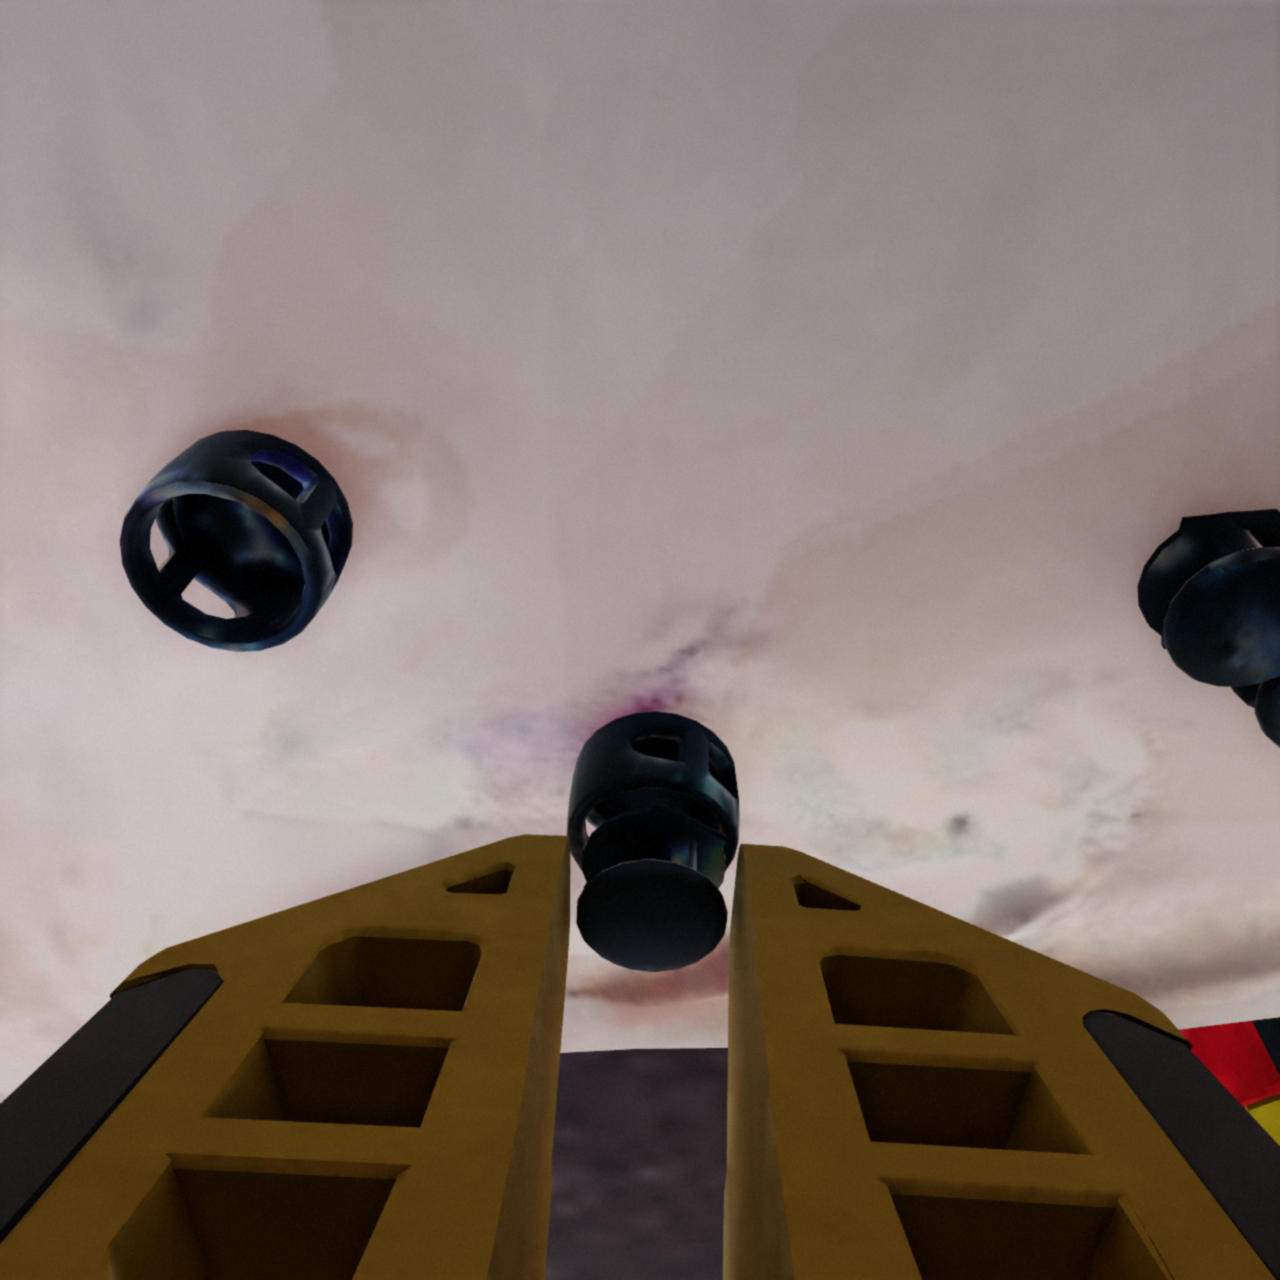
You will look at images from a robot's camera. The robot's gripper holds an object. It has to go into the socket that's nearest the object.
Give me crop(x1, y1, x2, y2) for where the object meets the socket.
crop(550, 720, 820, 990)
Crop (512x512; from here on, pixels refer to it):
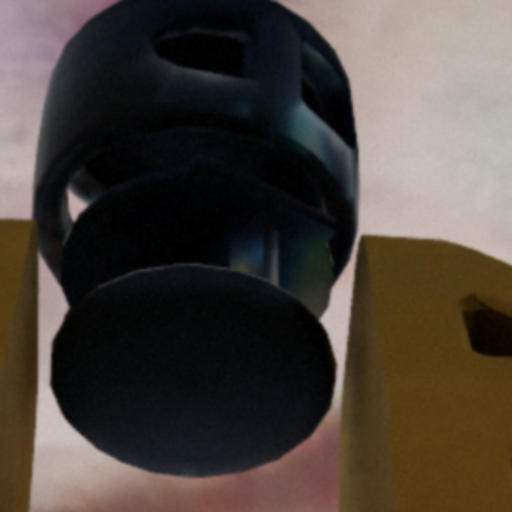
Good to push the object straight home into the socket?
Yes. It's lined up and straight, so push it straight in.
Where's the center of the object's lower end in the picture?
(196, 265)
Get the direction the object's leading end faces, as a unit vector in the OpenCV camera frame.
[0.04, -0.57, 0.82]
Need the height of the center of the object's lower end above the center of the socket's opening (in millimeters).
2.1
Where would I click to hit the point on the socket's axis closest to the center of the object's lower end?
(191, 265)
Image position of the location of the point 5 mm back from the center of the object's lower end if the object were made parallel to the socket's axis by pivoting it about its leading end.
(193, 343)
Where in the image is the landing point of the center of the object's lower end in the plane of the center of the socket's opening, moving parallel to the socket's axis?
(198, 234)
